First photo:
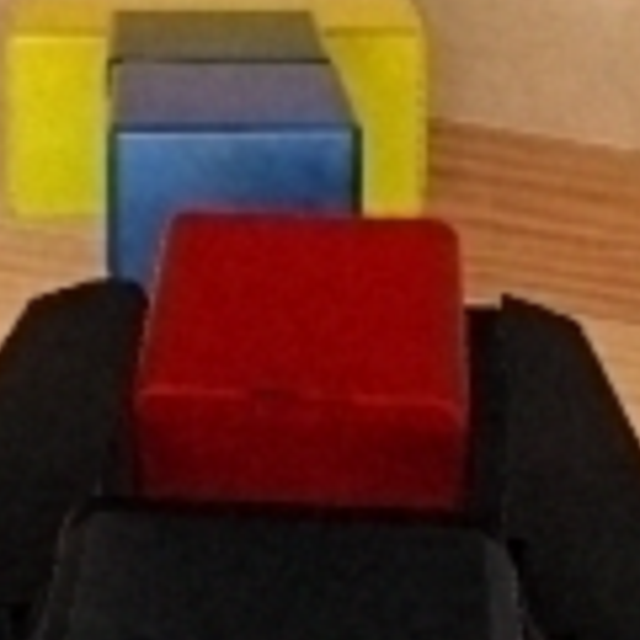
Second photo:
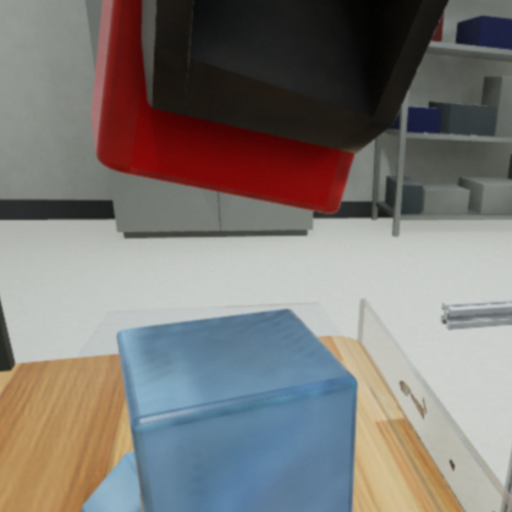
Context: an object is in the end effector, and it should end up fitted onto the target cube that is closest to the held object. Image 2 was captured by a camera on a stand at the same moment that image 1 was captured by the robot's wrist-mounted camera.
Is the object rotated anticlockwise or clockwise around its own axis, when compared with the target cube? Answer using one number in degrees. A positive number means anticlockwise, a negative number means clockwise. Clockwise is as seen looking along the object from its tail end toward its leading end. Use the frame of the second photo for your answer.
0
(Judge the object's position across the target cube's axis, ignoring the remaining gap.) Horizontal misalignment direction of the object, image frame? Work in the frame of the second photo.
left
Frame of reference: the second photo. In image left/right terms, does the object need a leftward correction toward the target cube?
No
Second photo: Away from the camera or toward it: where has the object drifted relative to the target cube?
Away from it
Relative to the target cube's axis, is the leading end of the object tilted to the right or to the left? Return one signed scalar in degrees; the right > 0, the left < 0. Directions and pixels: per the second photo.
-14
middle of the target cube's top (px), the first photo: (235, 247)
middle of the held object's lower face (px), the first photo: (310, 333)
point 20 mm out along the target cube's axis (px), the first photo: (242, 311)
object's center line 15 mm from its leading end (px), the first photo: (304, 424)
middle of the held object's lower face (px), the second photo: (211, 166)
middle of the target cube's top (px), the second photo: (229, 351)
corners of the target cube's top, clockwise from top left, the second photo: (114, 326), (292, 305), (361, 378), (128, 425)
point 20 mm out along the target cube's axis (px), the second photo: (221, 215)
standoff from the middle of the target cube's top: 25.4 mm
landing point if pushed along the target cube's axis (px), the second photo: (222, 333)
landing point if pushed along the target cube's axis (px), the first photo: (293, 250)
